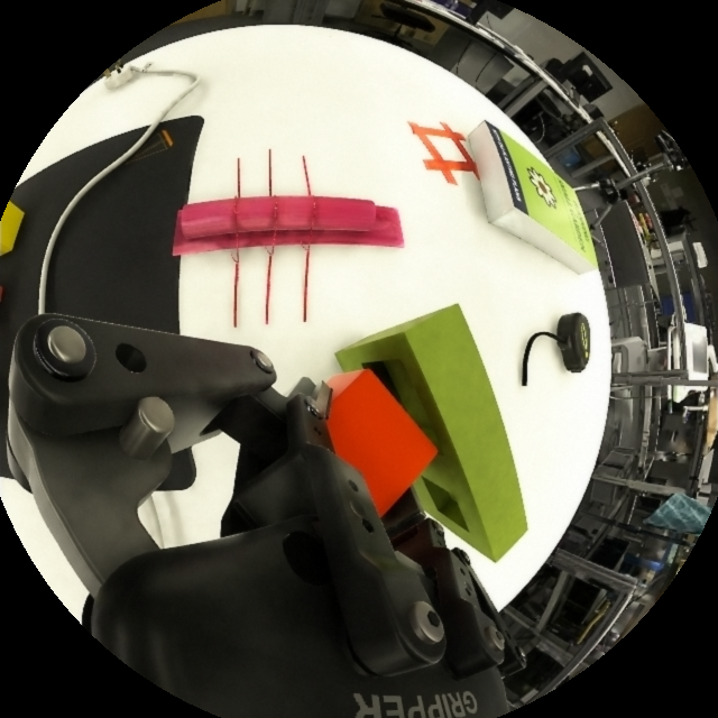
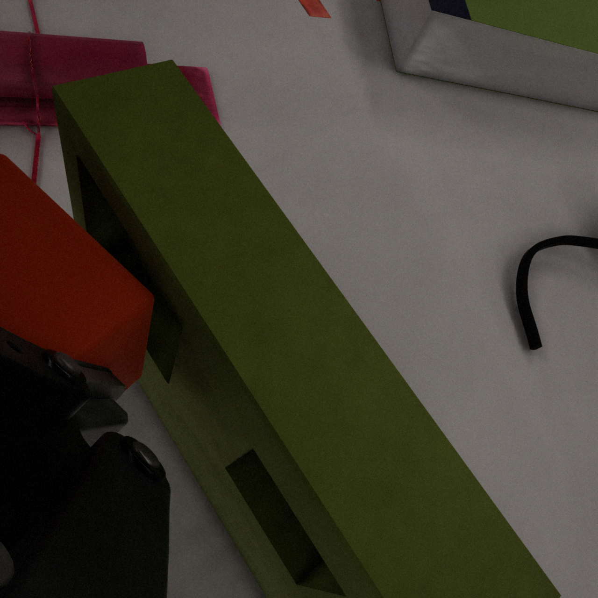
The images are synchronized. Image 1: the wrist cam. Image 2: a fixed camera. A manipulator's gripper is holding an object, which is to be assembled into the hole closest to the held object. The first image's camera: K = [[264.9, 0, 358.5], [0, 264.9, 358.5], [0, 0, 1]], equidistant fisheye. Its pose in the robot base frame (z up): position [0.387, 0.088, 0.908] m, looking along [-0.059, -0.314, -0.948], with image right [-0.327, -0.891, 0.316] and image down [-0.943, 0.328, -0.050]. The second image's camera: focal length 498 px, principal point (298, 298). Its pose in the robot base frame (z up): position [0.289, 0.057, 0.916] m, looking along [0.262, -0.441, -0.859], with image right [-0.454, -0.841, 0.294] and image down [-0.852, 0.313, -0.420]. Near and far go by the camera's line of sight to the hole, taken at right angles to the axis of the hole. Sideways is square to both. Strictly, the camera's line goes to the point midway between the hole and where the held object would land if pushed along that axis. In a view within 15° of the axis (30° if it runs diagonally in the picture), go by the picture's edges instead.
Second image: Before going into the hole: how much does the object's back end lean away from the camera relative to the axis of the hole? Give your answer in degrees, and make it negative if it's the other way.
-9
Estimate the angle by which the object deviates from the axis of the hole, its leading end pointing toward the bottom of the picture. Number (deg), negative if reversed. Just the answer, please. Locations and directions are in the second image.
-11
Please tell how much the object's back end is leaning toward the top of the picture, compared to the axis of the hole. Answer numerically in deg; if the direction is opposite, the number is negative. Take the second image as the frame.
-11
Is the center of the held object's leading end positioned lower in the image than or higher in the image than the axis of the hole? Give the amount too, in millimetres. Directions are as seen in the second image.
higher, 5.9 mm
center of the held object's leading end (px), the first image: (382, 408)
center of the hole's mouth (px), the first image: (398, 405)
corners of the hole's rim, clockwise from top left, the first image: (360, 363), (401, 358), (445, 457), (396, 435)
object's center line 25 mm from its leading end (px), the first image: (346, 446)
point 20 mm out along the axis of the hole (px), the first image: (366, 425)
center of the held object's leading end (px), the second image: (83, 277)
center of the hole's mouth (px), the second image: (127, 282)
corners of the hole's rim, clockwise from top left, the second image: (75, 151), (184, 322), (168, 385), (89, 256)
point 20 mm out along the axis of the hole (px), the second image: (54, 314)
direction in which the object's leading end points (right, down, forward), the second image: [0.60, -0.58, 0.56]
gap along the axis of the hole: 10.0 mm
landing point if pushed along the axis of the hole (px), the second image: (119, 262)
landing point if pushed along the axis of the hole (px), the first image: (398, 398)
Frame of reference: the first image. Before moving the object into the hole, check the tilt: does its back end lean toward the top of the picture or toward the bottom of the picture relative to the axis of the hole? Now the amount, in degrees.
down, 14°
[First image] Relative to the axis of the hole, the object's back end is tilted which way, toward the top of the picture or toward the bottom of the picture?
down
